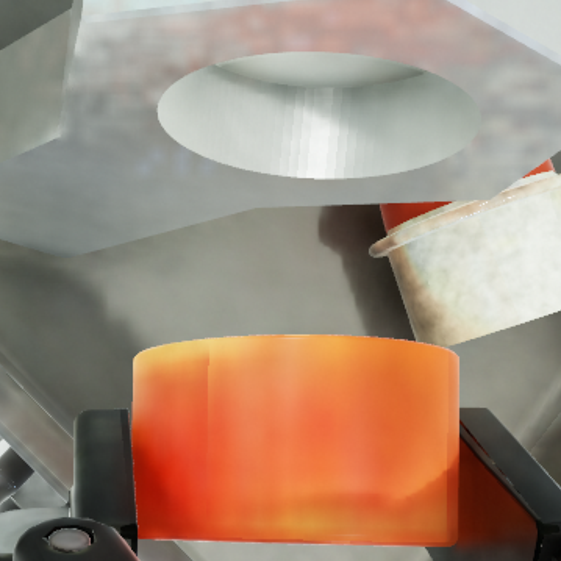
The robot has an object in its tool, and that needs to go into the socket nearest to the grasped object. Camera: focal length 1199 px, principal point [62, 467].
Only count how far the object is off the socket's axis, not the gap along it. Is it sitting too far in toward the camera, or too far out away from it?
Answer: Too far in toward the camera
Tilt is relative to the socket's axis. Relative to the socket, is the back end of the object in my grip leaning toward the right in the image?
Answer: Yes
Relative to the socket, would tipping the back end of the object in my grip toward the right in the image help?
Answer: No
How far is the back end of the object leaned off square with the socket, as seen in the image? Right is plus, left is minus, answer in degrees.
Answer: 5°
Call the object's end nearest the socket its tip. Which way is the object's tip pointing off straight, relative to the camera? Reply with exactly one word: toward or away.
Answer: toward
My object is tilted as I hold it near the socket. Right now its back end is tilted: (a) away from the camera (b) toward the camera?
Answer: a
